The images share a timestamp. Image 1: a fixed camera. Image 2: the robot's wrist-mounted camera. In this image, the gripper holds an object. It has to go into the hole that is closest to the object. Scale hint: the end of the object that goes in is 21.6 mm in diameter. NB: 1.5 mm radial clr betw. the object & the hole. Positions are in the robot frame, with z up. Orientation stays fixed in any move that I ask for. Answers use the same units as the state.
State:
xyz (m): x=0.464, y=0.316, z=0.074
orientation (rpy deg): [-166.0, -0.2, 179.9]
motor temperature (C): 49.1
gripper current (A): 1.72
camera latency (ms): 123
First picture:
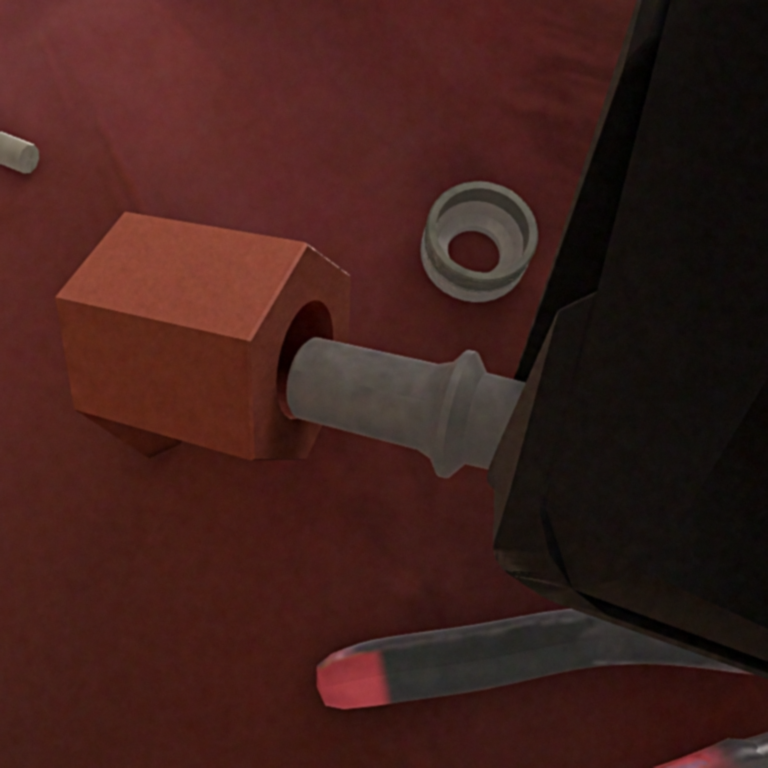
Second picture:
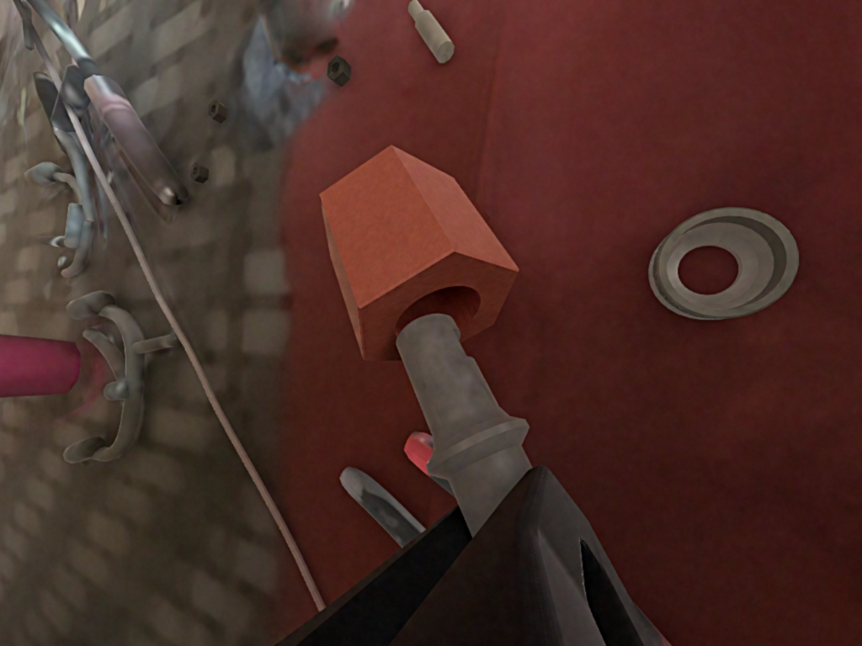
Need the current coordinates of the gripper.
x=0.464, y=0.316, z=0.074
